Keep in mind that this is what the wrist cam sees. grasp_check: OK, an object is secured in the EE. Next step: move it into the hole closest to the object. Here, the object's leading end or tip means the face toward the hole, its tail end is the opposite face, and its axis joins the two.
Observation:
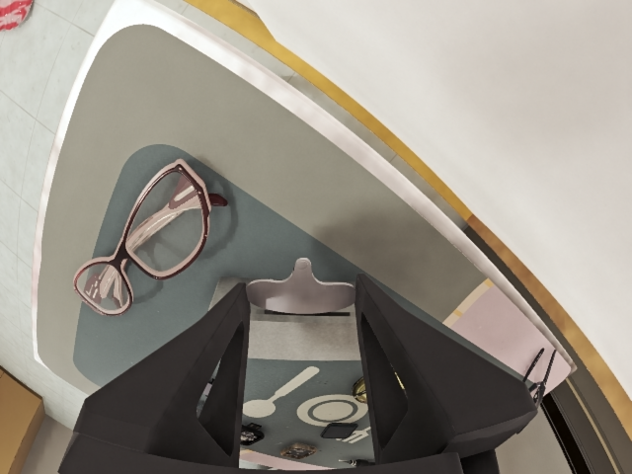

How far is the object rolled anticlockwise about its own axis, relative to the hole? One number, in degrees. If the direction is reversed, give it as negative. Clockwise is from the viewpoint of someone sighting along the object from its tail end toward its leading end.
0.5
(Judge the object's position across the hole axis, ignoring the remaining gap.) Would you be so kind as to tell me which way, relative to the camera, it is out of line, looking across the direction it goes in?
Toward the camera
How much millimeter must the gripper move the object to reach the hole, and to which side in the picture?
4 mm to the right
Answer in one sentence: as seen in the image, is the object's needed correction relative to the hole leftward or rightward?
Its needed correction is rightward.
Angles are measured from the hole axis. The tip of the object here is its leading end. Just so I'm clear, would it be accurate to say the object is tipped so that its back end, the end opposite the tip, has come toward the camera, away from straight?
Yes
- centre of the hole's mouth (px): (307,313)
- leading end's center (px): (299,312)
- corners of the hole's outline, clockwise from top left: (264,310), (350,312), (350,316), (263,314)
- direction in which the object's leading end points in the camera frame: [-0.09, 0.84, 0.53]
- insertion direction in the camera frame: [-0.07, 0.87, 0.48]
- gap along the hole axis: 24 mm
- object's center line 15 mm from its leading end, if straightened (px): (300,283)
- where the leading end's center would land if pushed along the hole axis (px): (297,350)
